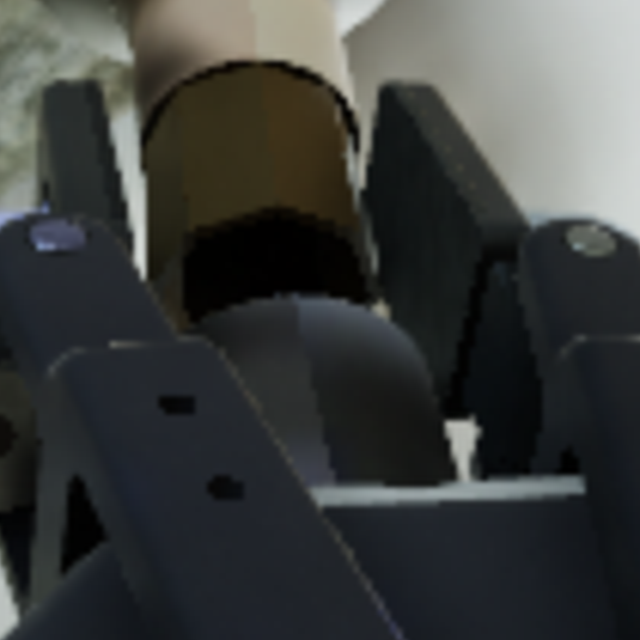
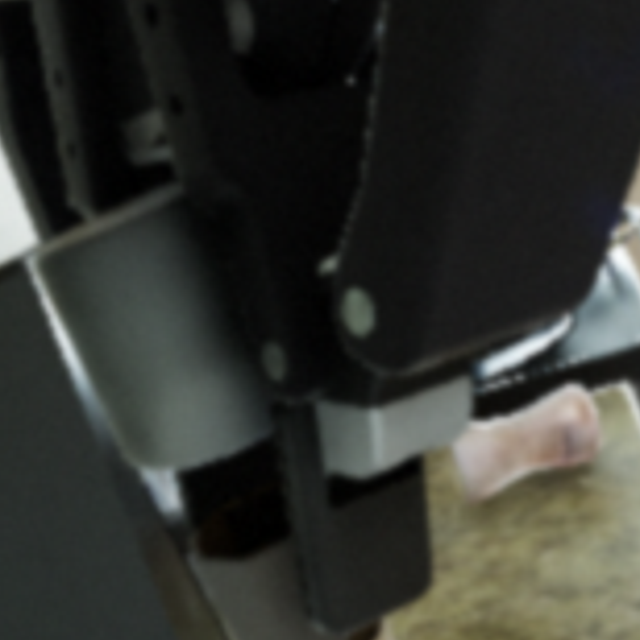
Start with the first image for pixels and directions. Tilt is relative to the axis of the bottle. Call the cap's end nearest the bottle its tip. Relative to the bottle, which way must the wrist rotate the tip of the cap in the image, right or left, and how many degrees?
Right, 4 degrees
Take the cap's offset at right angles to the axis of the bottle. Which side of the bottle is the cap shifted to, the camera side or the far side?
The camera side, 1.6 mm.
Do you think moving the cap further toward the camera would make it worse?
Yes
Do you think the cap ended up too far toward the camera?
Yes
